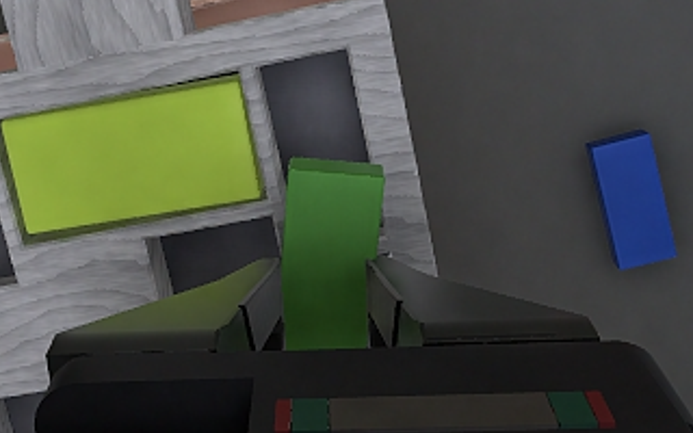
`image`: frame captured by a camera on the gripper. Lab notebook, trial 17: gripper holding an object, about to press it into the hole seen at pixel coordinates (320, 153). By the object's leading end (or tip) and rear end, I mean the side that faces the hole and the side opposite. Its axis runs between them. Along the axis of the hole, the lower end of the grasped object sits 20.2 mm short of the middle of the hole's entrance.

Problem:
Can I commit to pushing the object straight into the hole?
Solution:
No. Swing the object's rear end 6.4° to the near side, pivoting on its leading end. Roll it 16.2° counterclockwise, as seen from its rear end. Shift the object 0.33 cm left and 1.71 cm to the near side. Then push it straight in.
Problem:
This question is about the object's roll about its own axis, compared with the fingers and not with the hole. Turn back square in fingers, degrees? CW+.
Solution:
-7.0°
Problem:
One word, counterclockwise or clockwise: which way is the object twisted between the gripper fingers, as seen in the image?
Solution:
clockwise
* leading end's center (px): (328, 255)
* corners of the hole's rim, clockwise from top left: (253, 65), (348, 46), (386, 238), (294, 254)
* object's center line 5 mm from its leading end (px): (327, 266)
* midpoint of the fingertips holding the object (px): (324, 286)
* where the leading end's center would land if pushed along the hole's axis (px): (329, 225)
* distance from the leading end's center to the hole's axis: 1.75 cm
